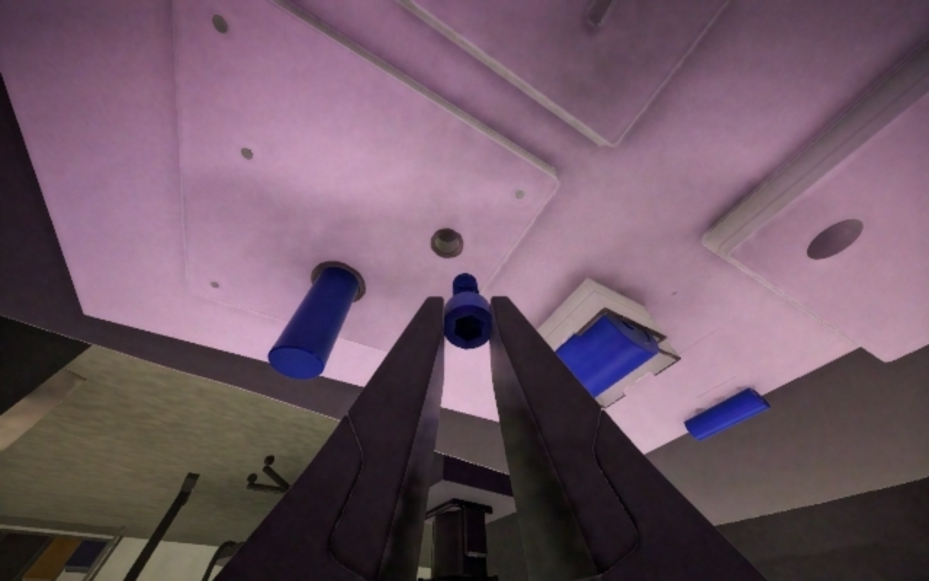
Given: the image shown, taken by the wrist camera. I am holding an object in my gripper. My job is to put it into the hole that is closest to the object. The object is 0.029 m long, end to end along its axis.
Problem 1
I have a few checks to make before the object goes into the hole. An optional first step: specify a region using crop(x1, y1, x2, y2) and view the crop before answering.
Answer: crop(380, 190, 550, 360)
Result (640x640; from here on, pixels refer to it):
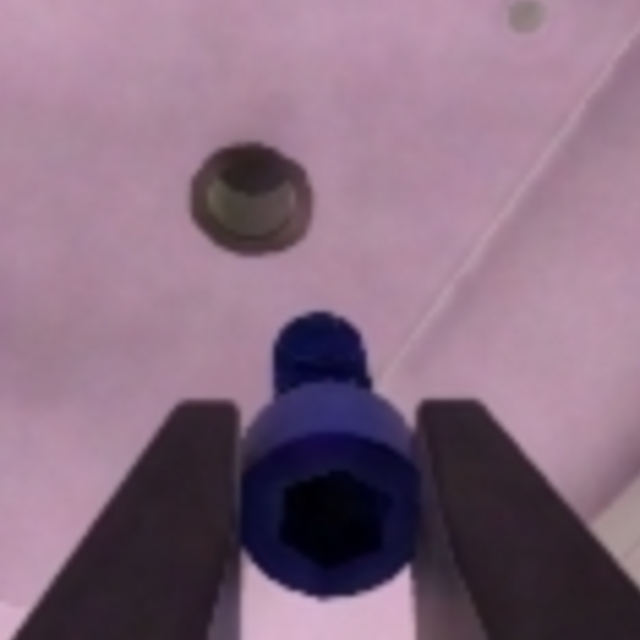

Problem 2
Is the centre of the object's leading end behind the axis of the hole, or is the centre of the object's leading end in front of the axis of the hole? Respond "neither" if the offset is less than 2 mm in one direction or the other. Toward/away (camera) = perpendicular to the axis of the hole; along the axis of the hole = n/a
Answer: behind

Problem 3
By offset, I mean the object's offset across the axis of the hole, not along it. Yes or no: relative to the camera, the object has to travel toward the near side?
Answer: Yes

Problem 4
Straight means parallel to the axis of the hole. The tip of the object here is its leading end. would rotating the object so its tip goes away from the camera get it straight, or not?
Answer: no

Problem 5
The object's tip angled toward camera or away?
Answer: away

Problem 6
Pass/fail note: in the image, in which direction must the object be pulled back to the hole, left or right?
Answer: Left

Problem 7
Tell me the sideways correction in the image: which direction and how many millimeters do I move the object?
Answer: Left, 6.2 mm

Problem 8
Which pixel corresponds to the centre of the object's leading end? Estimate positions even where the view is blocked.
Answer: (318, 352)

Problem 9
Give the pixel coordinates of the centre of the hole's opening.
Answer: (251, 202)

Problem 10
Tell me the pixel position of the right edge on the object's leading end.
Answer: (365, 352)

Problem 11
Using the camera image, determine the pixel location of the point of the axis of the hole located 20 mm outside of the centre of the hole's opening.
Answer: (247, 314)

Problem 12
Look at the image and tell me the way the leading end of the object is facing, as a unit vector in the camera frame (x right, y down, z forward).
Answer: [-0.02, -0.41, 0.91]

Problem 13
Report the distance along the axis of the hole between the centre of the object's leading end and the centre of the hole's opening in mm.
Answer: 20.4 mm

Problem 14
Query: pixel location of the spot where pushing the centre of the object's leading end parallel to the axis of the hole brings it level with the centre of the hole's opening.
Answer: (312, 235)

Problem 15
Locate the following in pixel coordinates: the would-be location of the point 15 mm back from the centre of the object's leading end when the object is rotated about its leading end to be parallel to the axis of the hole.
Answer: (324, 467)

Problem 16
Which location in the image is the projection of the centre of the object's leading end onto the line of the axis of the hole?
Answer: (247, 317)
